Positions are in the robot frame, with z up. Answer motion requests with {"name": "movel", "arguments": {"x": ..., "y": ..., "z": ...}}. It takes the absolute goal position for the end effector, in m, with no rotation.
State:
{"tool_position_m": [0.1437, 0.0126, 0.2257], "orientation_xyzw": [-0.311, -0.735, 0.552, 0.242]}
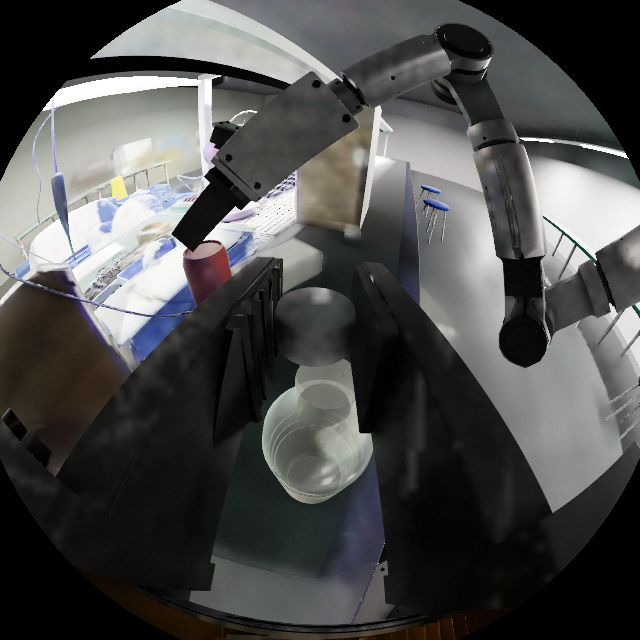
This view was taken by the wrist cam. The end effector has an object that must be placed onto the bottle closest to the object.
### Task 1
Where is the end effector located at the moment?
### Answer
[0.1437, 0.0126, 0.2257]

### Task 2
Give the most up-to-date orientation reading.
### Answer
[-0.311, -0.735, 0.552, 0.242]

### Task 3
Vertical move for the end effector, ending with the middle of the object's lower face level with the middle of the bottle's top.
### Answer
{"name": "movel", "arguments": {"x": 0.1437, "y": 0.0126, "z": 0.2171}}
